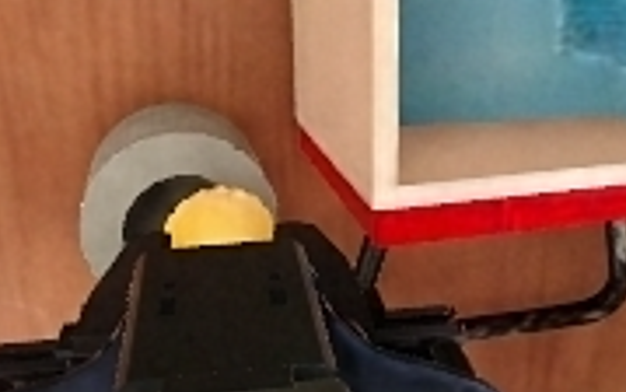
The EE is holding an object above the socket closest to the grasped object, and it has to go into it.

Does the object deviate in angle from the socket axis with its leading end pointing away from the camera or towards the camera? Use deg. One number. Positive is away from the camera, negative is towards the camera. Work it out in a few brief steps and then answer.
If it were straight, the object would be seen about 24° from end-on
It's seen about 27° from end-on
Its back end leans 27 - 24 = 3° away from the camera, so its leading end points towards the camera
Final answer: -3

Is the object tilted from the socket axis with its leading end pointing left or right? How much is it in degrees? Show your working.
Leading end at [219, 233]
10 mm back along its center line: [220, 250]
If it were straight, that would be at [222, 248]
The difference has a component of 2.6 px left
At about 3.69 px/mm, that's 2.6 / 3.69 = 0.7 mm
Its back end leans asin(0.7 / 10) = 4° that way, so its leading end points right
Final answer: 4° right

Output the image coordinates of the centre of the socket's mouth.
[181, 228]

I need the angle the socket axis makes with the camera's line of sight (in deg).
23

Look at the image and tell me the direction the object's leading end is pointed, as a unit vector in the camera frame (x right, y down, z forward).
[-0.12, -0.37, 0.92]

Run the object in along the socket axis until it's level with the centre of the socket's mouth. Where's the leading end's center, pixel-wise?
[218, 230]

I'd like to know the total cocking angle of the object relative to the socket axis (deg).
5
